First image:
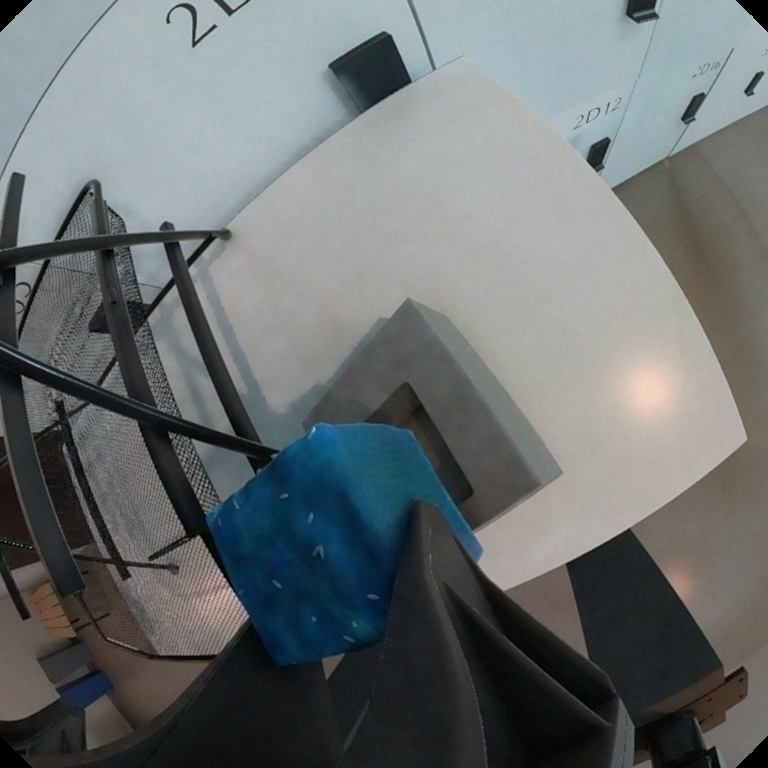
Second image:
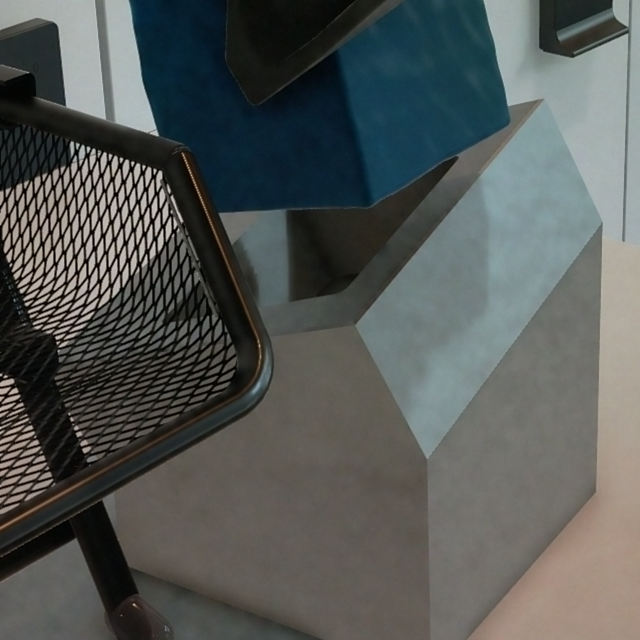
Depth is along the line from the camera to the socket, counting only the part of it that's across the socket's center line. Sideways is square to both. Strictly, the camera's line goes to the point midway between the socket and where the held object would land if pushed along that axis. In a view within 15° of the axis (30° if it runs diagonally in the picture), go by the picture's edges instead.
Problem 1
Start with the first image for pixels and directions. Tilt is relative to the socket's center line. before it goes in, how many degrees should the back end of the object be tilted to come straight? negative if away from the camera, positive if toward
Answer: -14°
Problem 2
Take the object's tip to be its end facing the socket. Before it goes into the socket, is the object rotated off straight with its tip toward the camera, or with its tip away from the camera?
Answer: It's rotated with its tip away from the camera.
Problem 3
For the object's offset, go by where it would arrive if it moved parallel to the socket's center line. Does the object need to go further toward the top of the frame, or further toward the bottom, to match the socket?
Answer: Further toward the top
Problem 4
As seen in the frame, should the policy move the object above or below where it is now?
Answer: Above
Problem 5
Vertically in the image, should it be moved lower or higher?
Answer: Higher
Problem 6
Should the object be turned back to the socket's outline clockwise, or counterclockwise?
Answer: counterclockwise
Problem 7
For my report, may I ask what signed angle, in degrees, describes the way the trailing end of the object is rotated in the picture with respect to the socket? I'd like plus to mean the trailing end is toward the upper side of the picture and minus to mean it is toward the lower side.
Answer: -3°
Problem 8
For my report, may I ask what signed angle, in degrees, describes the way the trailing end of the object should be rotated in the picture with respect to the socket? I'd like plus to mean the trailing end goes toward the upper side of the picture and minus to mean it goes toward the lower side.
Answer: +3°
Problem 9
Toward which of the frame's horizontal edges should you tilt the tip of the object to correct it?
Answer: Toward the bottom edge
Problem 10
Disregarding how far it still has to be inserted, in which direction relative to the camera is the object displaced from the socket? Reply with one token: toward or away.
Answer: toward
